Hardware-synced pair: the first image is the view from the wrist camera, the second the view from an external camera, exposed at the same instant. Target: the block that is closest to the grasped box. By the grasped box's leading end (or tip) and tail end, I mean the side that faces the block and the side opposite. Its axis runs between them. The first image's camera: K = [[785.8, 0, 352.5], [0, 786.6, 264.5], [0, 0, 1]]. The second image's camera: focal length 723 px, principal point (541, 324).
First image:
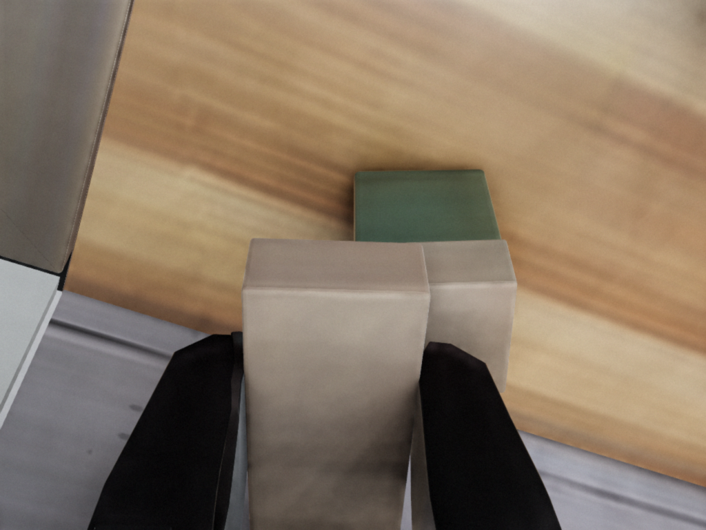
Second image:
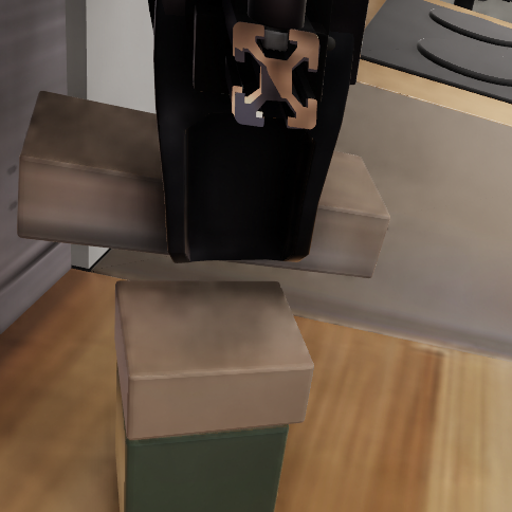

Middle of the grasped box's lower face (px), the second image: (210, 224)
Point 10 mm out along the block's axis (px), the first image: (441, 381)
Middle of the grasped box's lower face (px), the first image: (330, 374)
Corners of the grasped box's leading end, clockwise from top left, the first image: (249, 235), (423, 241), (394, 484), (256, 481)
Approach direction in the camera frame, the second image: [-0.30, 0.82, 0.49]
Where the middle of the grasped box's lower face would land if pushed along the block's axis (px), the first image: (331, 340)
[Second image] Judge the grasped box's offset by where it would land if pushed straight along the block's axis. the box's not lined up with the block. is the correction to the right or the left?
to the right
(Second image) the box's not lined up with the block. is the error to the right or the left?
to the left
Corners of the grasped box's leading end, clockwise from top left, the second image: (35, 163), (345, 213), (372, 280), (16, 239)
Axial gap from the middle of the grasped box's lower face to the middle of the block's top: 9.1 mm
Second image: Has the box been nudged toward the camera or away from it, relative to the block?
Away from it
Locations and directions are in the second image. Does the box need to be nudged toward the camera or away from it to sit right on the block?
Toward it
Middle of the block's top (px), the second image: (214, 321)
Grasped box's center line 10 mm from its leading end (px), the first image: (330, 413)
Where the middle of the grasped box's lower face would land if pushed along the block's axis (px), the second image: (207, 264)
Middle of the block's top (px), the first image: (436, 344)
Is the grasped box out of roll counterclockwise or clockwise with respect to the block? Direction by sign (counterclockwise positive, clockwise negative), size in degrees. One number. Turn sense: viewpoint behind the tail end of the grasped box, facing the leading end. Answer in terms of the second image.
-5
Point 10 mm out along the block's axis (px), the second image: (218, 275)
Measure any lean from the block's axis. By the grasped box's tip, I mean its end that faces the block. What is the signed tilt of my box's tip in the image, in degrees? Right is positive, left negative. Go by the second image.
-4°
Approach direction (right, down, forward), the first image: [0.00, -0.62, 0.79]
